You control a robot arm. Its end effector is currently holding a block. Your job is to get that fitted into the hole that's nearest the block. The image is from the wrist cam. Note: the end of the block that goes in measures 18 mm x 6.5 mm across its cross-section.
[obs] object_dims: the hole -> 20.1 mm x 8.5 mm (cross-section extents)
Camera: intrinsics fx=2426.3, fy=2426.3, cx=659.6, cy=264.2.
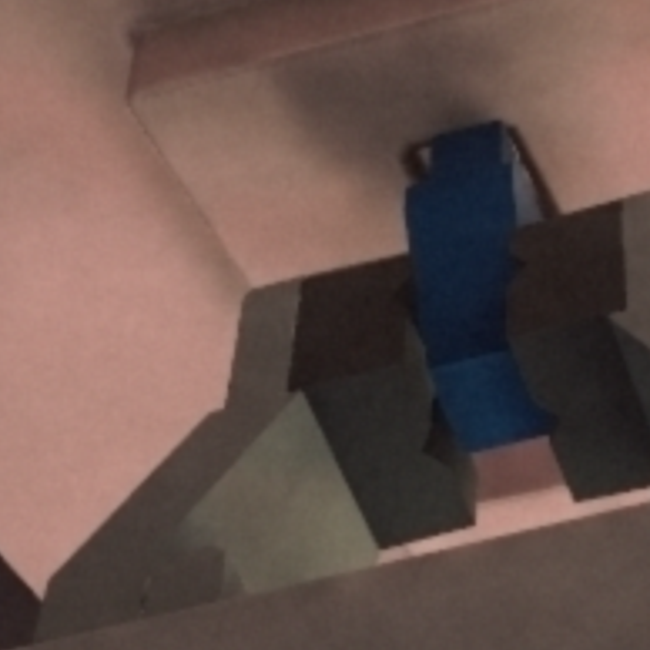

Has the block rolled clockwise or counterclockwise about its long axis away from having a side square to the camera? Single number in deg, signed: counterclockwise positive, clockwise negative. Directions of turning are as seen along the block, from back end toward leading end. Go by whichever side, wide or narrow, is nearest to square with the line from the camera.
20
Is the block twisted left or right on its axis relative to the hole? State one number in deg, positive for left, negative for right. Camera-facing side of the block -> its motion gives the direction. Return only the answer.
-1
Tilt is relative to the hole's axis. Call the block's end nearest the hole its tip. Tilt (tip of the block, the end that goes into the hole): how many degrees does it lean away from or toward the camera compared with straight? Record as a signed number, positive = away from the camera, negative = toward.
11°
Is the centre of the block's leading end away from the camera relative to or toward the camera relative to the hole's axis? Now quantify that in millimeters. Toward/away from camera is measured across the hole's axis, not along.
Toward, 4.1 mm
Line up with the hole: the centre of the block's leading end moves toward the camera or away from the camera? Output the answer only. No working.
Away
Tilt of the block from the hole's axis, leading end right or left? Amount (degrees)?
0°
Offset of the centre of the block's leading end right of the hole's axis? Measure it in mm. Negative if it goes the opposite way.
0.0
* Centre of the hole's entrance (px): (499, 215)
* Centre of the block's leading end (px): (500, 206)
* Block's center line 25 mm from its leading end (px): (497, 392)
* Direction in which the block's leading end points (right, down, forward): [-0.04, -0.61, 0.79]
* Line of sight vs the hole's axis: 48°
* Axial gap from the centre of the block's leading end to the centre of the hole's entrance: 2.7 mm
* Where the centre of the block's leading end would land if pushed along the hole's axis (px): (500, 184)
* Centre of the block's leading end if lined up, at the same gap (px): (499, 237)
